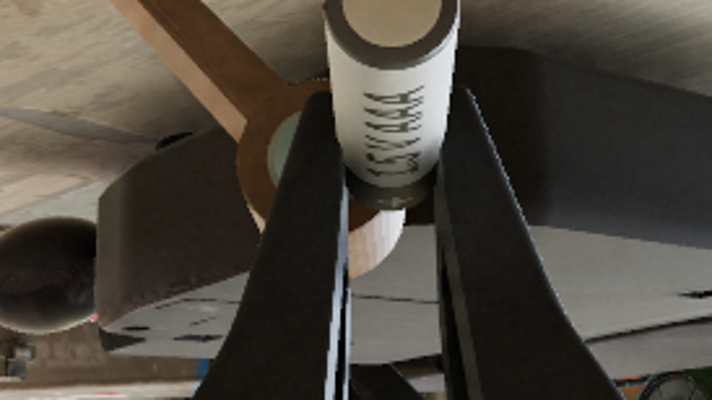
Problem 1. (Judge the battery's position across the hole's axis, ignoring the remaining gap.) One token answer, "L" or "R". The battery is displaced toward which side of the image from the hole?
R
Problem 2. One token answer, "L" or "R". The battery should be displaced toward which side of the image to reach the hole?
L
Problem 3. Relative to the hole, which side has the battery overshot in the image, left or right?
Right
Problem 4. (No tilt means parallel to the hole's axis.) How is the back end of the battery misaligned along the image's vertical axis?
Tilted up
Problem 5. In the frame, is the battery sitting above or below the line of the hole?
Below
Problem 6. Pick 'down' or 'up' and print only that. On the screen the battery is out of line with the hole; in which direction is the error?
down
